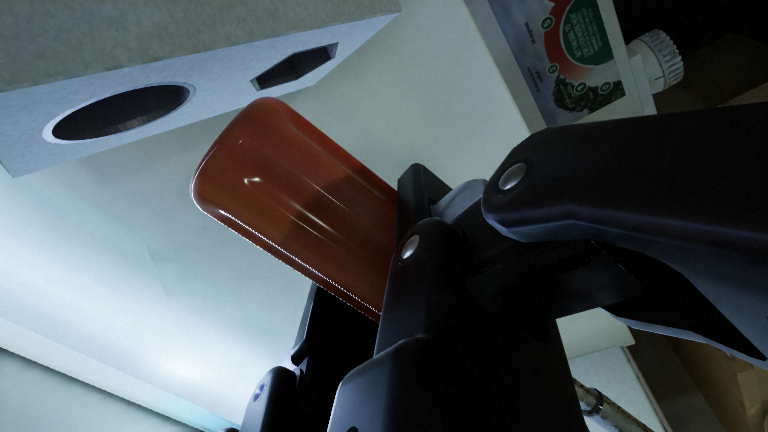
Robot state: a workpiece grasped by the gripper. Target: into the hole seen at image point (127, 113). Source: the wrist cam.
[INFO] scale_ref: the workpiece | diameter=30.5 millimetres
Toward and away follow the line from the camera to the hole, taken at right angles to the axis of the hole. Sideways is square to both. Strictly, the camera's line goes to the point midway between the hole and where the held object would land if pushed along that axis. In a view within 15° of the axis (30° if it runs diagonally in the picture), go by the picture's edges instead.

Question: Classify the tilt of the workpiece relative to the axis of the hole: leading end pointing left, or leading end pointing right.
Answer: Left
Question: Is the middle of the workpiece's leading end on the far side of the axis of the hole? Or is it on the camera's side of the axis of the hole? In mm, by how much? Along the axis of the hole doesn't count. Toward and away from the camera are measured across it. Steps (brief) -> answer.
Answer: Leading end at (224,142), hole at (127,113)
Gap along the axis ≈ 18.6 mm
Pushed straight in, it lands at (180,61)
Its miss has a component of 32.5 px towards the camera
Scale that way ≈ 1.44 px/mm
Offset = 32.5 / 1.44 = 22.6 mm
Answer: Camera's side, 22.6 mm
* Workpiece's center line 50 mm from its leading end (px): (394,262)
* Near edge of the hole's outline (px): (110,96)
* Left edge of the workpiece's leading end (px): (184,191)
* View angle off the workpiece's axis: 82 deg
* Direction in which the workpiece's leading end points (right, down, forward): [-0.77, -0.58, -0.28]
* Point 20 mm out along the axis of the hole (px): (169,184)
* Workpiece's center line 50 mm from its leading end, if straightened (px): (325,326)
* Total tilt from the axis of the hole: 27 deg
